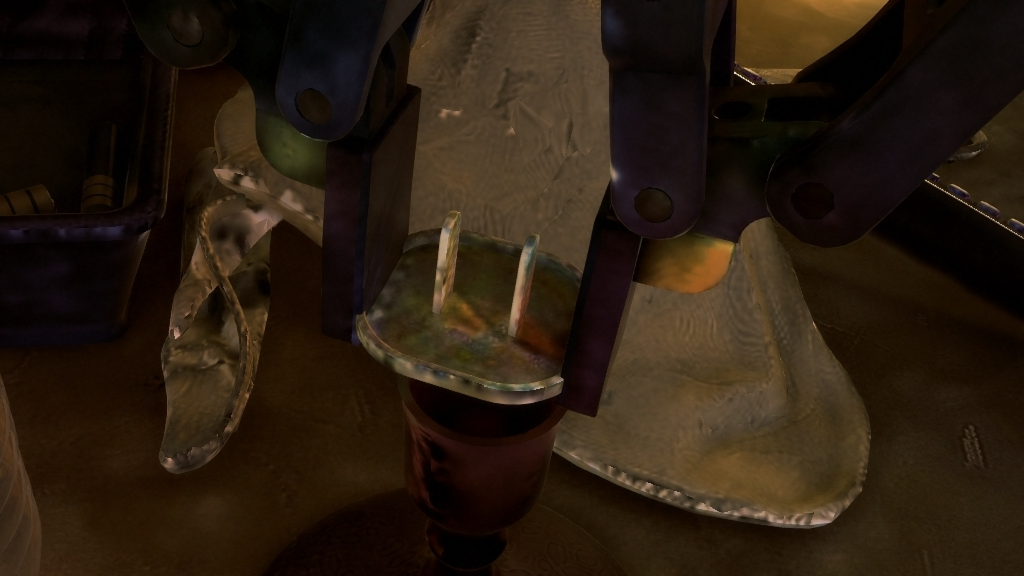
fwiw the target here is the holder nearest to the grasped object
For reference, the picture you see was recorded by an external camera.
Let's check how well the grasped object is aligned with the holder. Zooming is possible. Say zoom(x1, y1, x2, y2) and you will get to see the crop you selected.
zoom(310, 140, 700, 530)
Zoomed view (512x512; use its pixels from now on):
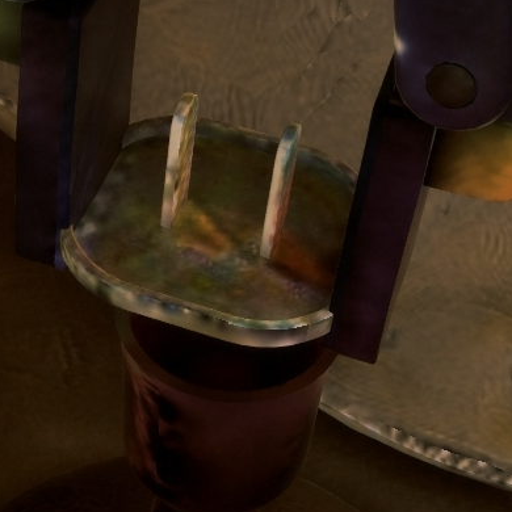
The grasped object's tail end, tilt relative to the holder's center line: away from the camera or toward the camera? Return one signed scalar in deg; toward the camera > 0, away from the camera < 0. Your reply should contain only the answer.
1
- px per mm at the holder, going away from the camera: 5.6
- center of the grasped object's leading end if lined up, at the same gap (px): (239, 243)
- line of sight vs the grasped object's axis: 47 degrees
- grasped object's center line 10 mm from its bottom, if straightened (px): (228, 172)
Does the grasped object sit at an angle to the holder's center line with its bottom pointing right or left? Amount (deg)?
1 degree left
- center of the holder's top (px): (230, 314)
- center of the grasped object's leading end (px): (221, 234)
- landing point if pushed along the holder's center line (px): (213, 305)
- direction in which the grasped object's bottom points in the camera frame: [-0.12, 0.74, 0.66]
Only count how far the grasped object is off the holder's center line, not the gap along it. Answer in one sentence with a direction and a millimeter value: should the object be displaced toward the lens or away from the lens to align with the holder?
It should be displaced 1 mm toward the lens.
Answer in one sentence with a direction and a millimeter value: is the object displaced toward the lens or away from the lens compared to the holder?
It is displaced 1 mm away from the lens.
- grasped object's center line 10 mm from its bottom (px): (230, 173)
